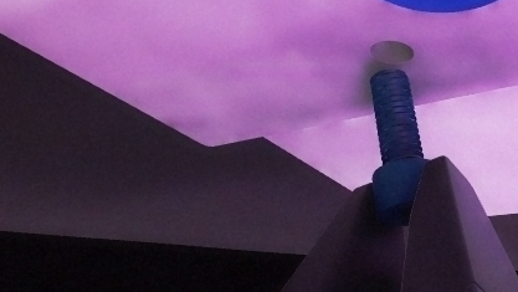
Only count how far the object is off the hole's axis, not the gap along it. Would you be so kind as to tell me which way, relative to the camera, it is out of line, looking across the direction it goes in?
Away from the camera

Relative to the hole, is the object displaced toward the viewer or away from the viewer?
Away from the viewer

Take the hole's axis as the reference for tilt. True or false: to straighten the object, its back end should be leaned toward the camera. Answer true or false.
false

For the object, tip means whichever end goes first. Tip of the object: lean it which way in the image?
Right

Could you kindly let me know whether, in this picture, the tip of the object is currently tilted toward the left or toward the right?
The tip is tilted toward the left.

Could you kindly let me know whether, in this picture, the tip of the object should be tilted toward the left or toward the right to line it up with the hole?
The tip should be tilted toward the right.
